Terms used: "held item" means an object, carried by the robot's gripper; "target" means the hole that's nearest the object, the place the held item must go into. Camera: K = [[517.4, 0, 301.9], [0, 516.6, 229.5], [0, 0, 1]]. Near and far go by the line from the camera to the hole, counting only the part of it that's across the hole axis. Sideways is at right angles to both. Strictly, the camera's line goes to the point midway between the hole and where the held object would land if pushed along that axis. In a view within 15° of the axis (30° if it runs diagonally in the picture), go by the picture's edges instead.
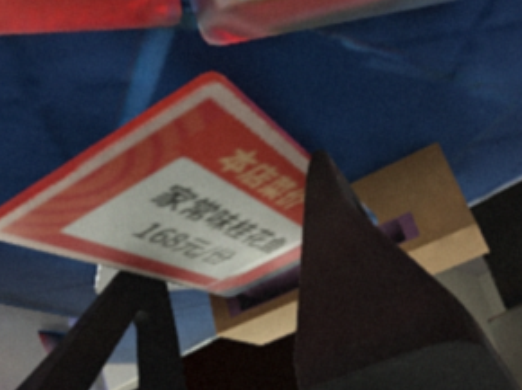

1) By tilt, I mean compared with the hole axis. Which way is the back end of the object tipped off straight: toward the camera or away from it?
The back end is tipped toward the camera.

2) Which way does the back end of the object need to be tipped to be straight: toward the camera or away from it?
The back end needs to be tipped away from the camera.

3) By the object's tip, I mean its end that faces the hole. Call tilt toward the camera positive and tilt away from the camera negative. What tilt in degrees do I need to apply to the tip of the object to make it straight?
+2°

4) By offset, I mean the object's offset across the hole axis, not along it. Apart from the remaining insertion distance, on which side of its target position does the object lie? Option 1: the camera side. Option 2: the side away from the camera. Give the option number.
2

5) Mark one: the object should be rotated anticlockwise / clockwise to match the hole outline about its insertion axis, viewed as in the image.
clockwise

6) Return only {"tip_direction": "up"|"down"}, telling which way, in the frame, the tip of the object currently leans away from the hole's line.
{"tip_direction": "up"}

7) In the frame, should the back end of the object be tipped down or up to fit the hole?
up
